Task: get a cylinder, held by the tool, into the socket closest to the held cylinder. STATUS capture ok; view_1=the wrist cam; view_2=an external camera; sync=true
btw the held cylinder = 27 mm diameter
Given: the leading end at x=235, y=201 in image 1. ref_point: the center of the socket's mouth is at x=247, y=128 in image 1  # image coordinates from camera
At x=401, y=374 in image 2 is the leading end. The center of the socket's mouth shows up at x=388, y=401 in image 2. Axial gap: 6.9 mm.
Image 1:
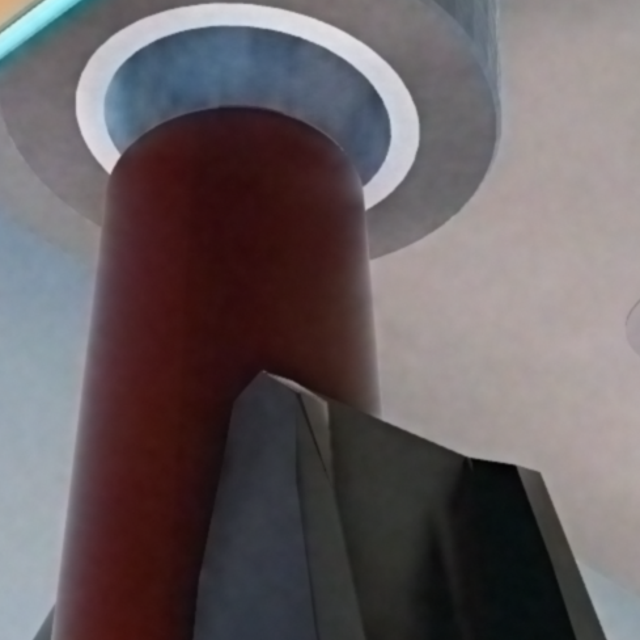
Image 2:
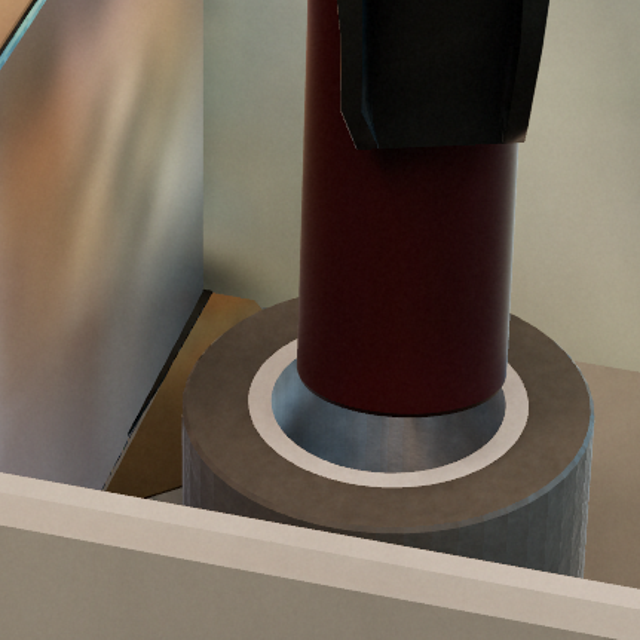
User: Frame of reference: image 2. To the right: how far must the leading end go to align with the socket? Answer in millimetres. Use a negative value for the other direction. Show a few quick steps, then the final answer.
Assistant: Leading end at x=401, y=374, socket at x=388, y=401
Gap along the axis ≈ 6.9 mm
Pushed straight in, it lands at x=399, y=418
Its miss has a component of 11.9 px to the right
Scale that way ≈ 7.71 px/mm
Offset = 11.9 / 7.71 = 1.5 mm
Answer: -1.5
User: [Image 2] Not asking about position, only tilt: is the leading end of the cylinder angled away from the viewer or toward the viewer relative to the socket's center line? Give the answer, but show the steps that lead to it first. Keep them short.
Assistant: If it were straight, the cylinder would be seen about 54° from end-on
It's seen about 65° from end-on
Its back end leans 65 - 54 = 11° away from the viewer, so its leading end points toward the viewer
Answer: Toward
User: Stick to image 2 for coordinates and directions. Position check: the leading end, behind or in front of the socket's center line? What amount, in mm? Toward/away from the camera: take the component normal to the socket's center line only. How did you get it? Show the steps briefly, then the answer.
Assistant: Image 2: leading end at x=401, y=374, socket at x=388, y=401
Image 1: leading end at x=235, y=201, socket at x=247, y=128
Let g be the gap along the axis, d the offset away from image 2's camera, and s the offset to the right in image 2
s ≈ 1.5 mm
In image 2 it looks 3.5 mm out along the axis: 0.8 g + 0.59 d = 3.5
In image 1 it looks 7.8 mm out along the axis: 0.76 g - 0.59 d + 0.28 s = 7.8
Solving: g = 7.0 mm, d = -3.5 mm
Answer: In front, 3.5 mm
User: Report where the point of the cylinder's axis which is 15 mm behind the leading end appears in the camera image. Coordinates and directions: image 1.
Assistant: x=233, y=307
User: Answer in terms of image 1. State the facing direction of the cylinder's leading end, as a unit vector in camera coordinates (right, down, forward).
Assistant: [-0.04, -0.65, 0.76]
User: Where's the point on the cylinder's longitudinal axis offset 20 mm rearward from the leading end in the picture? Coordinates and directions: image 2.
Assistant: x=407, y=231
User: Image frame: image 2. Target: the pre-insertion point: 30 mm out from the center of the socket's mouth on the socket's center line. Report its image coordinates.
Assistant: x=394, y=209
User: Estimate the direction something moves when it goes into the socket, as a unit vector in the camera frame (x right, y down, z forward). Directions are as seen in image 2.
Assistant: [-0.03, 0.83, 0.55]
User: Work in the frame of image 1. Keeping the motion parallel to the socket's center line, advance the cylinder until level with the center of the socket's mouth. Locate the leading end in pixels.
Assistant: x=242, y=151
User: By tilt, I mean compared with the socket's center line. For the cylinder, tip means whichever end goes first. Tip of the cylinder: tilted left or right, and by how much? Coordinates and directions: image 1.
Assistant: Left by 5°
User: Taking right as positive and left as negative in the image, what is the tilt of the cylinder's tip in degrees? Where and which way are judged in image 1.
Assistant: -5°
